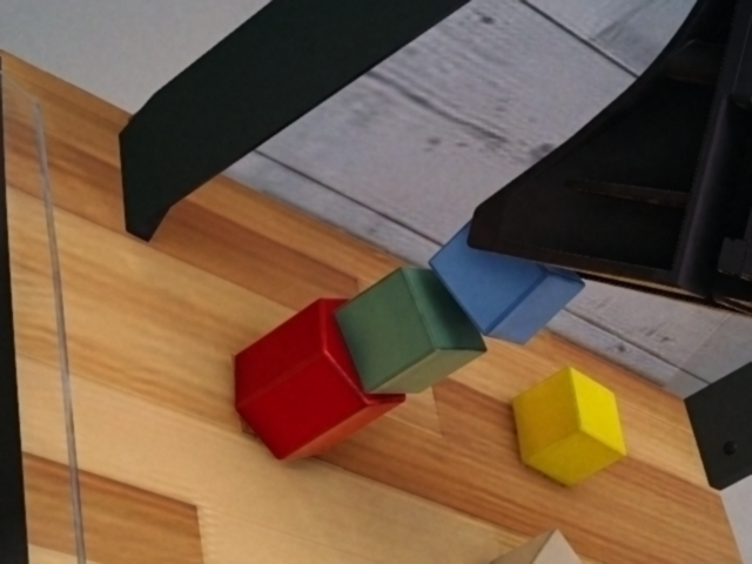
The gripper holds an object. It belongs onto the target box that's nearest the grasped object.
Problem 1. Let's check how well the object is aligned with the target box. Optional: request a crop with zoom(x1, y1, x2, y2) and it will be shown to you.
zoom(350, 220, 570, 440)
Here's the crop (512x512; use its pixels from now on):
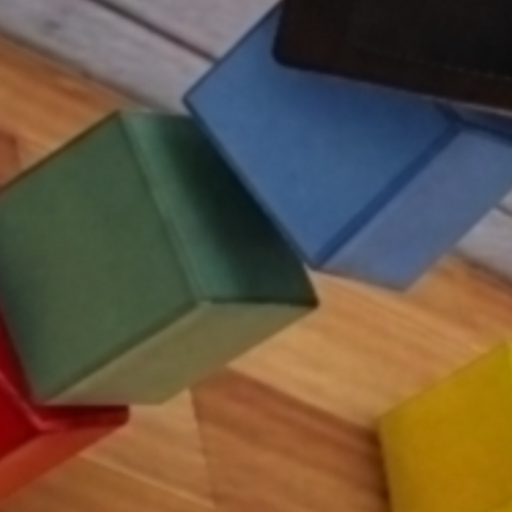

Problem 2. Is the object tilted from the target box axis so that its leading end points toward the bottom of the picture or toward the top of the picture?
down

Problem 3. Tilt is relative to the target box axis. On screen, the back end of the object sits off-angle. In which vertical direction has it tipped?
Up

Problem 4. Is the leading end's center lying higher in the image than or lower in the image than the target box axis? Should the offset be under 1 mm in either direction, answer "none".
lower

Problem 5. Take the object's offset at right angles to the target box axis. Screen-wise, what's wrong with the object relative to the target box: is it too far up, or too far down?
It's too far down on the screen.

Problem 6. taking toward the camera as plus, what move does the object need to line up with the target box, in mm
+3.1 mm

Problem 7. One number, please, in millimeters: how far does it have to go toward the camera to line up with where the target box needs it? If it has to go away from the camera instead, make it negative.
+3.1 mm

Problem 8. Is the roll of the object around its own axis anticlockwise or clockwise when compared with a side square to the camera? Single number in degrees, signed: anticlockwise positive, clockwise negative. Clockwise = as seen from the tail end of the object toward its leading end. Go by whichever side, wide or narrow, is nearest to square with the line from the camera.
-23.3

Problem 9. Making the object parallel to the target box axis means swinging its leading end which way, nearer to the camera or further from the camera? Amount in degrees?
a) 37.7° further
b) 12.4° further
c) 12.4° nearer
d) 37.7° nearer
b

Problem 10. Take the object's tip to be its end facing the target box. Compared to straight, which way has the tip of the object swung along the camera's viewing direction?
Toward the camera

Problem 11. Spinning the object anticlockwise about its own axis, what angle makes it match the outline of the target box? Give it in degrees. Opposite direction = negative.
+0.2

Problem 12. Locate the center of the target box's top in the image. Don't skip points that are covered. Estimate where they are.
(223, 206)

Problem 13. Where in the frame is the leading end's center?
(291, 198)

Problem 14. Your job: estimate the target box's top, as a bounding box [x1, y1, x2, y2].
[117, 103, 326, 307]

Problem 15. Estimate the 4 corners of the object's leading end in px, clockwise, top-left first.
(175, 98), (274, 128), (405, 296), (308, 273)

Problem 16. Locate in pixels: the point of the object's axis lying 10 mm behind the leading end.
(345, 146)

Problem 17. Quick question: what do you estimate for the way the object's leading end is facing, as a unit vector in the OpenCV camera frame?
[-0.68, 0.67, 0.29]

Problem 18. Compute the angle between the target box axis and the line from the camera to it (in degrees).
61.5

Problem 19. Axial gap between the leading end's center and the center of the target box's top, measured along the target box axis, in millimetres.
7.5 mm

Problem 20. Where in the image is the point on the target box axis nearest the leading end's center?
(266, 179)

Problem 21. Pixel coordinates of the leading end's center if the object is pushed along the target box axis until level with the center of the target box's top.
(248, 225)

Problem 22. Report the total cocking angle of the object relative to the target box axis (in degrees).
16.5
